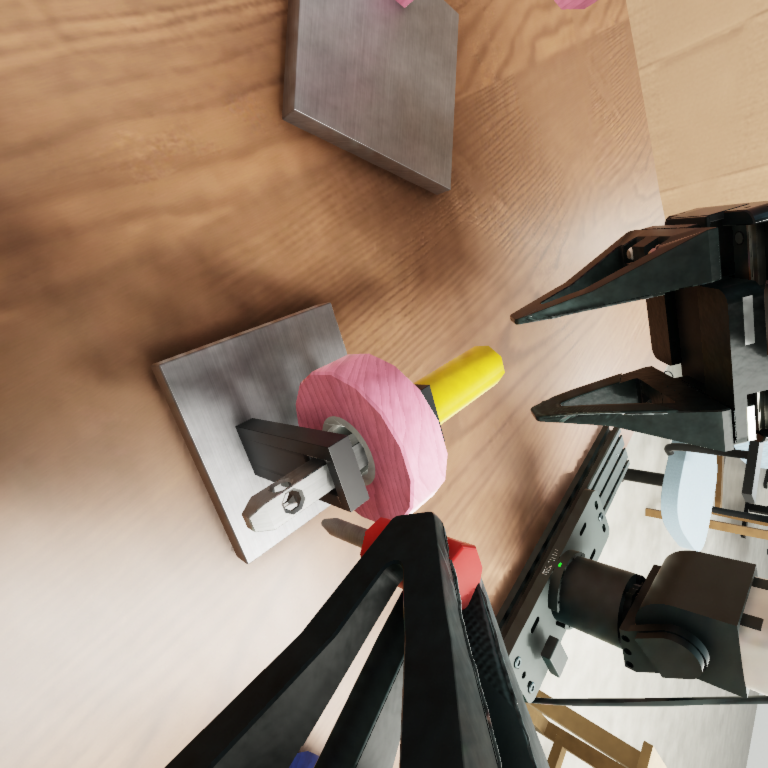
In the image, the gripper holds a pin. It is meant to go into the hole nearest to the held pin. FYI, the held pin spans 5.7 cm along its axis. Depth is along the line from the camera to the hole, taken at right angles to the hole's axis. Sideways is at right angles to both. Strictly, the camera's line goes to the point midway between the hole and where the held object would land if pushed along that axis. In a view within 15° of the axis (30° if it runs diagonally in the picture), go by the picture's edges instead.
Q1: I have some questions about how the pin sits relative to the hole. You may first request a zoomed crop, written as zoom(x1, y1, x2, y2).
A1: zoom(250, 420, 410, 580)
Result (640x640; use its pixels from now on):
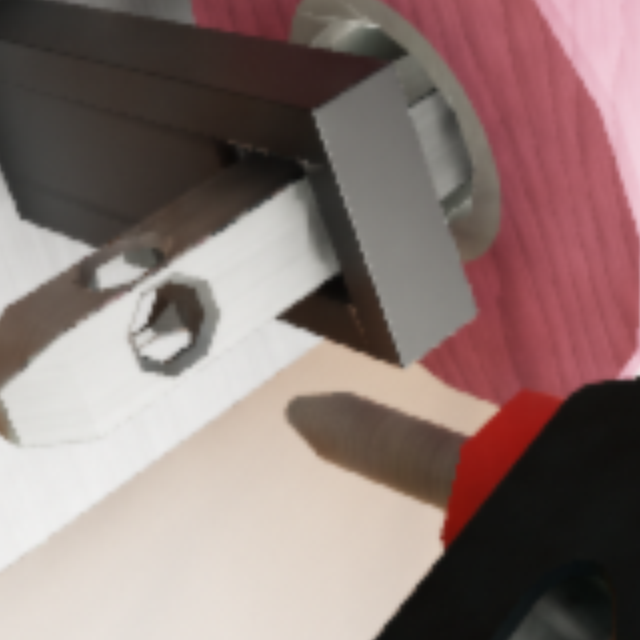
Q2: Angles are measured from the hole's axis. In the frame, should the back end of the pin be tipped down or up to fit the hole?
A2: down
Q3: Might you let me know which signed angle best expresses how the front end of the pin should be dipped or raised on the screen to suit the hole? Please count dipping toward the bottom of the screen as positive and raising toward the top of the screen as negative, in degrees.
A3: -1.7°
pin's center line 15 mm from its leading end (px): [411, 455]
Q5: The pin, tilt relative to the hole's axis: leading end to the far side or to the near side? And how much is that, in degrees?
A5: 1.0° to the near side
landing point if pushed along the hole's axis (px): [178, 356]
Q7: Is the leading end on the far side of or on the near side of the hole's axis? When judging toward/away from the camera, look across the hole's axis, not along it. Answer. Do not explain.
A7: far side
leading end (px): [295, 409]
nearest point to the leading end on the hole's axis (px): [292, 374]
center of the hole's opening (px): [174, 324]
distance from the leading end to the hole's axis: 3.0 mm
